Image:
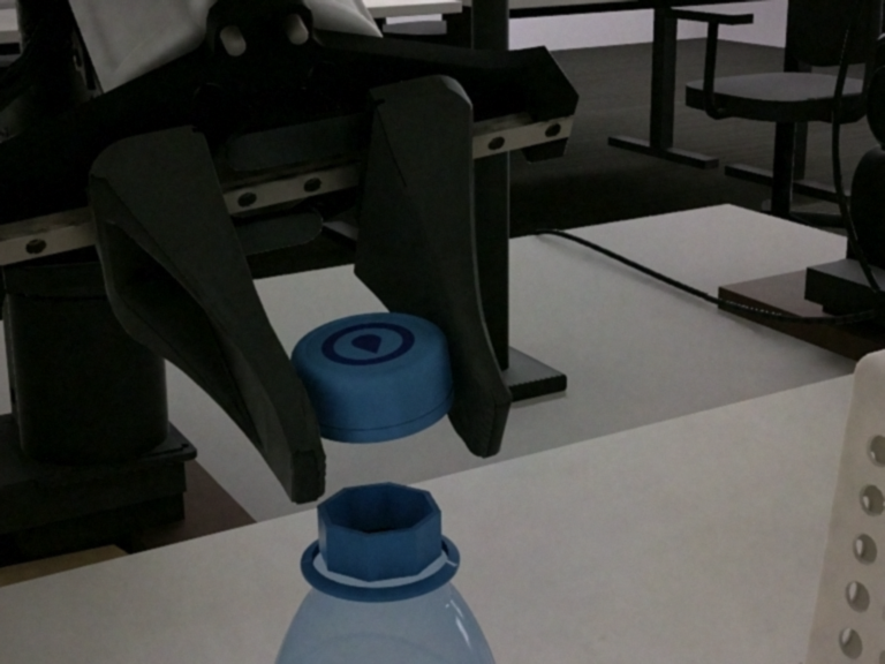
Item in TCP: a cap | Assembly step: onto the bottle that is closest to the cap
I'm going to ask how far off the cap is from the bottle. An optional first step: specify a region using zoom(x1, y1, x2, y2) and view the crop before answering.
zoom(200, 240, 560, 600)
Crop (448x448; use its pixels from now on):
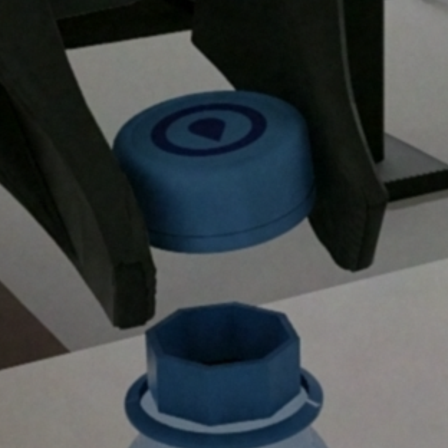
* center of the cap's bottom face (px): [218, 203]
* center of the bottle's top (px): [222, 334]
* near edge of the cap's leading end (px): [220, 253]
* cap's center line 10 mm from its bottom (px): [211, 148]
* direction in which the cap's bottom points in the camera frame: [0.09, 0.90, 0.44]
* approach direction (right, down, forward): [0.02, 0.95, 0.31]
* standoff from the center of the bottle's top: 23 mm
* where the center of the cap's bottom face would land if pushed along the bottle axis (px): [222, 333]
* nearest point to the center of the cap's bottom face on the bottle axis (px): [218, 204]
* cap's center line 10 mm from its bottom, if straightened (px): [216, 144]
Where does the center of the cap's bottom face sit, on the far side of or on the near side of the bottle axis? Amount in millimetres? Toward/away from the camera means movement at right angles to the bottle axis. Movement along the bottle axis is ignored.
0 mm
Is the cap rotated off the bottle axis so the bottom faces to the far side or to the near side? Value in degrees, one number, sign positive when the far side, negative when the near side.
7.5
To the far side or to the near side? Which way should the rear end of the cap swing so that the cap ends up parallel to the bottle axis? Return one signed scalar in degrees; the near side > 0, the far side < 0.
-7.5
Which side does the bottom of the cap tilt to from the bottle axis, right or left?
right
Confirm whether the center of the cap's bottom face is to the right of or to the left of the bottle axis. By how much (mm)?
0 mm
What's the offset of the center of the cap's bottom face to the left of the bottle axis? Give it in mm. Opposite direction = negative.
0
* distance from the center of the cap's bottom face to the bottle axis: 0 mm
